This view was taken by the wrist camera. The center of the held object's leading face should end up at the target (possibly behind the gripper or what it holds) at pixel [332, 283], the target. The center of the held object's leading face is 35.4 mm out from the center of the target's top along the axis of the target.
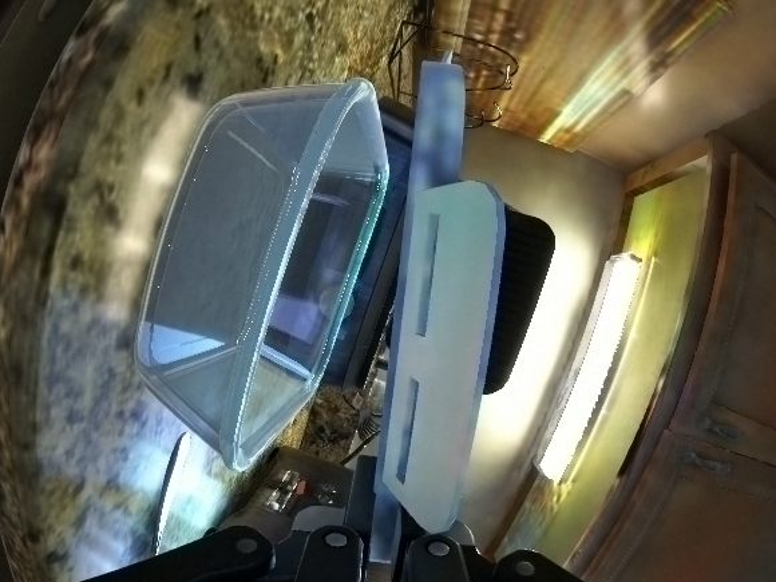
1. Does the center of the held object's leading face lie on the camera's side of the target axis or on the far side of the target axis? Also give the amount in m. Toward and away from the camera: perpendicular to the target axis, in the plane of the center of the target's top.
Unclear from this view: probably between 0.0260 m to the camera's side and 0.0110 m to the camera's side. A closer look or another angle would help.
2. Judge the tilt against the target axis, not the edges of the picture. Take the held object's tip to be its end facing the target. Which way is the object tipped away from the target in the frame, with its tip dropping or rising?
dropping
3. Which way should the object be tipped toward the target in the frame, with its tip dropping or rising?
rising
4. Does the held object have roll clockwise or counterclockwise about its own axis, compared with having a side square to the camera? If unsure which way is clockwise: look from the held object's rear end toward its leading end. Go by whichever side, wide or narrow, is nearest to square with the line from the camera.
counterclockwise
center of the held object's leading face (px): (397, 307)
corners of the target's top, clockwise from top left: (369, 46), (392, 177), (320, 388), (222, 502)
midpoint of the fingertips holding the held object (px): (385, 481)
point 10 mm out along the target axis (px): (350, 289)
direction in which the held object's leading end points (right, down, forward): [-0.99, -0.12, 0.04]
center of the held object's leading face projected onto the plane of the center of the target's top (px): (325, 282)
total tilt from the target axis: 13 deg
